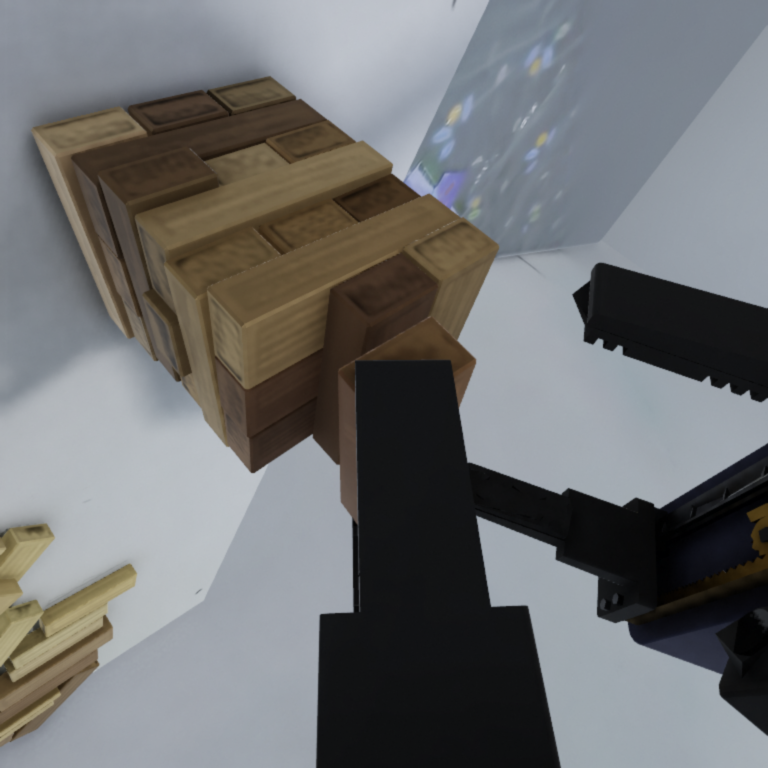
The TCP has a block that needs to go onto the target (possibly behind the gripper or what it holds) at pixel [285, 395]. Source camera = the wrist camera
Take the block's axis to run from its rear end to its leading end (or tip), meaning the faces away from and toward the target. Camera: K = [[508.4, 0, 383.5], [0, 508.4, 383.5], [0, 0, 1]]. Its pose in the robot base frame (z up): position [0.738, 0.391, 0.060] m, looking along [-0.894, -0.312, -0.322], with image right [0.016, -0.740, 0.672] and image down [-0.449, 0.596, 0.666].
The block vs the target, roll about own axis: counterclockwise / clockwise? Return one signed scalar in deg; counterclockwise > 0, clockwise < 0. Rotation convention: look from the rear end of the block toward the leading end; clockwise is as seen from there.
+7
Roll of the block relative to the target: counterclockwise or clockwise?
Counterclockwise
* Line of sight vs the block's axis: 70°
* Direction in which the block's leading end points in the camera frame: [-0.61, -0.69, 0.39]
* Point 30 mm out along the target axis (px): (363, 481)
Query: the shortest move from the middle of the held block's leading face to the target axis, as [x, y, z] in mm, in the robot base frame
[-5.0, 10.3, 0.0]
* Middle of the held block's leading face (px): (376, 425)
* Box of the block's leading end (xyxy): [335, 313, 431, 500]
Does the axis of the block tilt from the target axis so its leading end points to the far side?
Yes
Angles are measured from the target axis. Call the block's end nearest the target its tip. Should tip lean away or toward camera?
toward
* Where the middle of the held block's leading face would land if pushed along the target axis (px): (315, 362)
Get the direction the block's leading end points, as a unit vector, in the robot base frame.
[-0.05, -0.08, -1.00]
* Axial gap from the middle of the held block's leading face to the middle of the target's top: 23 mm
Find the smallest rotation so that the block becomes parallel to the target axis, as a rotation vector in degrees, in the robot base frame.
[5, -3, 0]
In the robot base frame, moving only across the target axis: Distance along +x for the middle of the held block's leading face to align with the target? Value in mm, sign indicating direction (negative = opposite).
-5
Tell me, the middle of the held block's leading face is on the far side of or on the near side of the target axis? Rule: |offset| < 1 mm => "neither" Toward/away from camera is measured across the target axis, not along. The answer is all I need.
Near side
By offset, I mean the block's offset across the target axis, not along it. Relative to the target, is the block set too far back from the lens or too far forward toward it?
Too far forward toward the lens, 3 mm.
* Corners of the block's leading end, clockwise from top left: (335, 368), (431, 313), (399, 458), (339, 500)
